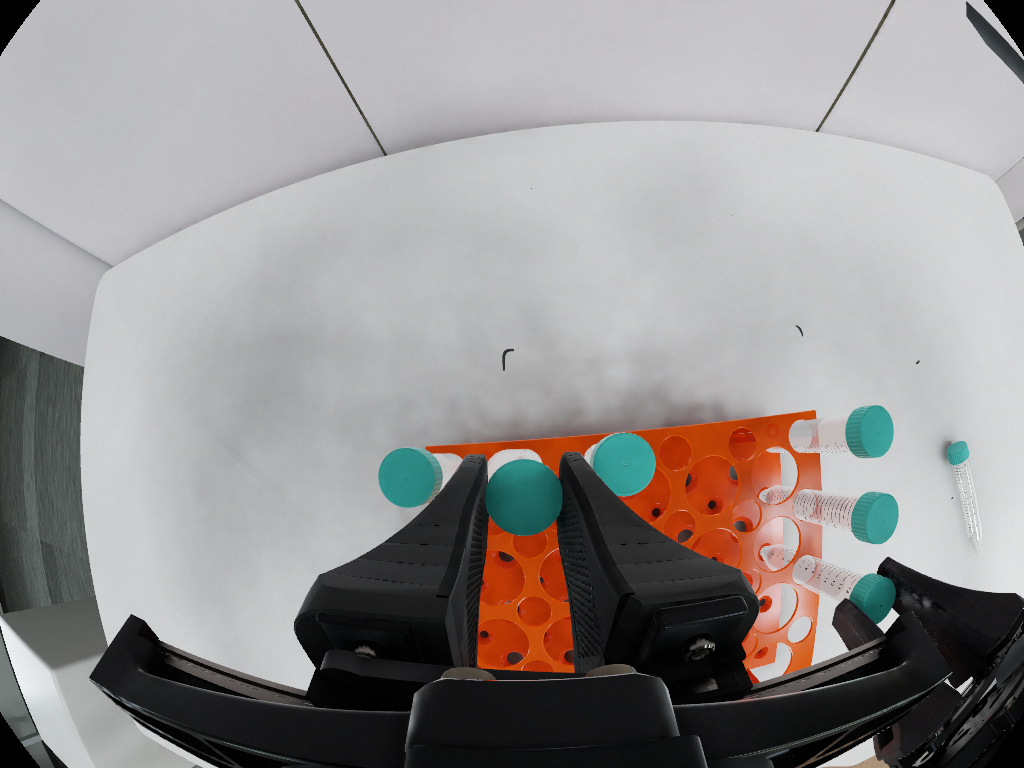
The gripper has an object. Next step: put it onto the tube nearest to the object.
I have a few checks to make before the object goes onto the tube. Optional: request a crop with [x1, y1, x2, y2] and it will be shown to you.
[450, 430, 610, 590]
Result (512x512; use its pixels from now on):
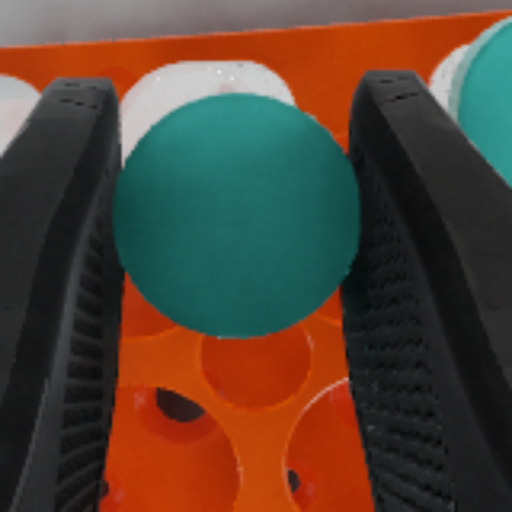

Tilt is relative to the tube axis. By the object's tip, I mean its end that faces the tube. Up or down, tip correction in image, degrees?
Up 3°

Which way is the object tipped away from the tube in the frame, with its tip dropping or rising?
dropping

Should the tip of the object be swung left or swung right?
It should be swung right.

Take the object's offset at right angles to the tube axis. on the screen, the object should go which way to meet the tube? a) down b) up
b

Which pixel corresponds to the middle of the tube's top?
(190, 142)

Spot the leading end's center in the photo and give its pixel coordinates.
(234, 209)

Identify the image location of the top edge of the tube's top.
(190, 61)

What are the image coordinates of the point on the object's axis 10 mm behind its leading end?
(237, 216)

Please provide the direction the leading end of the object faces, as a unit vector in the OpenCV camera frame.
[0.00, 0.20, 0.98]

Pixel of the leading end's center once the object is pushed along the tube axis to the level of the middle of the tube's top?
(247, 193)

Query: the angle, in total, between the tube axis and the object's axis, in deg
7 degrees
